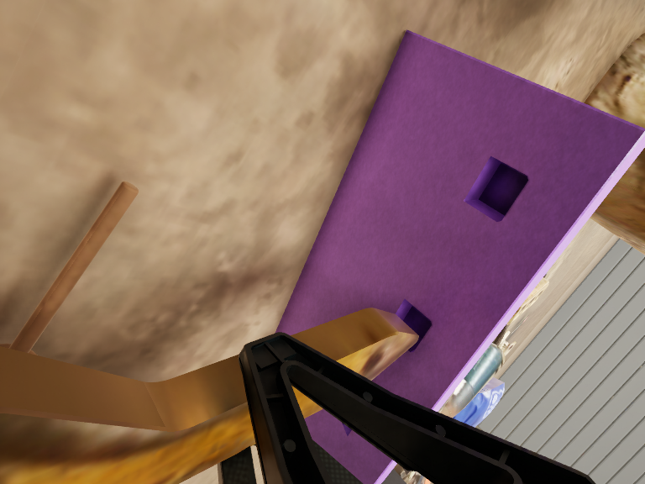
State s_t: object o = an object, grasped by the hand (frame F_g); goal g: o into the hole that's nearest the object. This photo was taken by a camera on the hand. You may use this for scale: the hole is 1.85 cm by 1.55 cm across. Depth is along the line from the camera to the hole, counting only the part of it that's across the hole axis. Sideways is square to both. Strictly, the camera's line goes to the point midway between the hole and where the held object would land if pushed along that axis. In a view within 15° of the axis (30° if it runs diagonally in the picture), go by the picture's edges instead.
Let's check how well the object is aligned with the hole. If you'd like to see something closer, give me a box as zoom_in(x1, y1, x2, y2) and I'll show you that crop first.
zoom_in(310, 260, 490, 440)
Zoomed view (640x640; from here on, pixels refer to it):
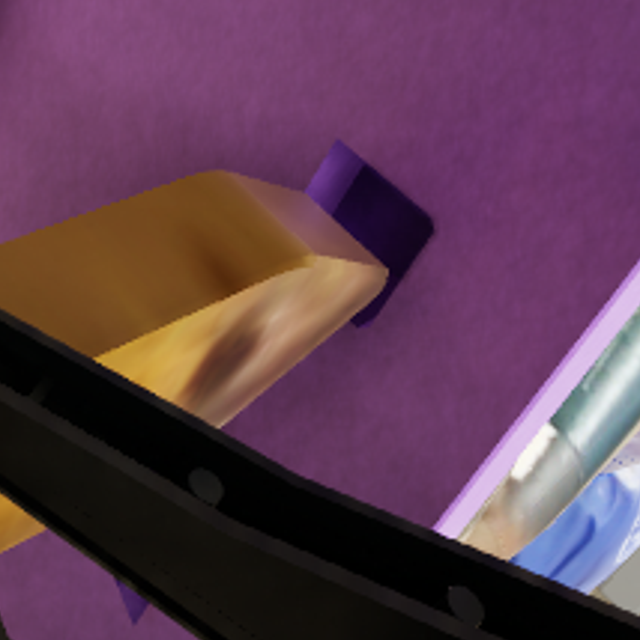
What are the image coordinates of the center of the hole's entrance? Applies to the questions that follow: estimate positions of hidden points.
[351, 236]
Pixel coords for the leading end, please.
[348, 239]
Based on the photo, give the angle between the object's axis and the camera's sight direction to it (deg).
40.4
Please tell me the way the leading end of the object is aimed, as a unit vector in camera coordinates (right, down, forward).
[0.73, -0.13, 0.67]
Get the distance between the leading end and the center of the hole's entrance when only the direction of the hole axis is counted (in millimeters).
4.5
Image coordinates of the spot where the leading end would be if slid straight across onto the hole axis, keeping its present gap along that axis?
[331, 246]
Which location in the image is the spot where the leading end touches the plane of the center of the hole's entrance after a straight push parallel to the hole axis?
[368, 229]
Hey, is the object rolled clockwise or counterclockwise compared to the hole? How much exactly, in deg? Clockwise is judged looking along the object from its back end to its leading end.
1.3° counterclockwise
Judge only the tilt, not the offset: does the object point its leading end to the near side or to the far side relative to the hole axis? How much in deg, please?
5.1° to the near side
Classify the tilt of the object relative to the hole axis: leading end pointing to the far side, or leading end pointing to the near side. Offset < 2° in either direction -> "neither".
near side
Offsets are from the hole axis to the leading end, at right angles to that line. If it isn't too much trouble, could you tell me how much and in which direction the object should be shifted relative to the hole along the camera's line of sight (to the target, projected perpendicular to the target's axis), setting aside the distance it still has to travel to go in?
2.6 mm away from the camera
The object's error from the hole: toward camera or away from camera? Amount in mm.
Toward camera, 2.6 mm.
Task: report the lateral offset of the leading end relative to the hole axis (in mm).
2.6
